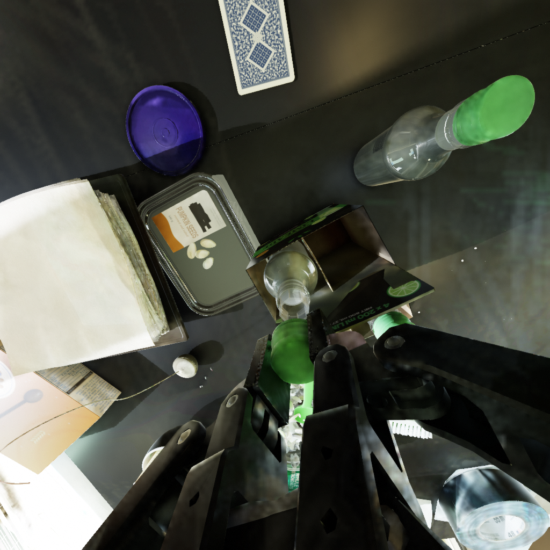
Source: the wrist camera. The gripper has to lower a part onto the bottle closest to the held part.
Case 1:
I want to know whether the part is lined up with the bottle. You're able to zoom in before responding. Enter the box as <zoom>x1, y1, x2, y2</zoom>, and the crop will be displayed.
<zoom>240, 280, 350, 390</zoom>
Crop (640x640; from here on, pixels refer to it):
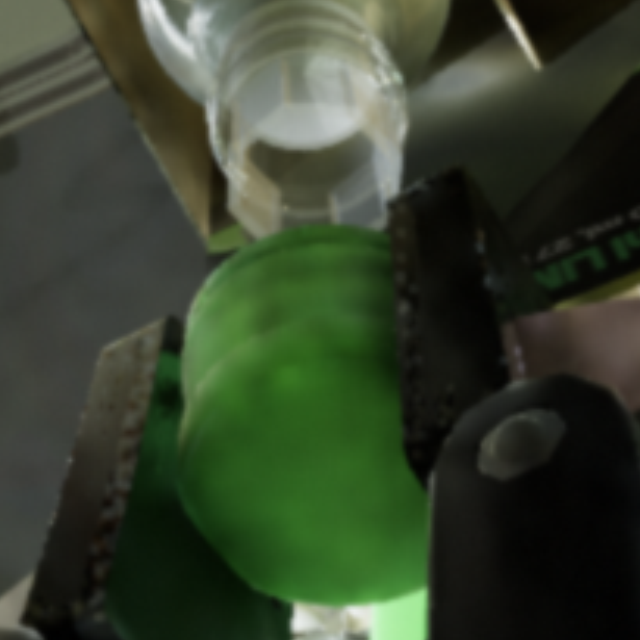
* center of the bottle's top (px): (314, 182)
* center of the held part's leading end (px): (326, 342)
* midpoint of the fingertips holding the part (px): (341, 338)
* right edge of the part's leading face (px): (470, 329)
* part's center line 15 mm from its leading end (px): (341, 468)
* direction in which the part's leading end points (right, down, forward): [0.02, -0.38, 0.92]
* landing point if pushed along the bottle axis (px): (310, 182)
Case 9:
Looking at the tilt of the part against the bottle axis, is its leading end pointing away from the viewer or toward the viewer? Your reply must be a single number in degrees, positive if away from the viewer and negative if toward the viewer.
-4
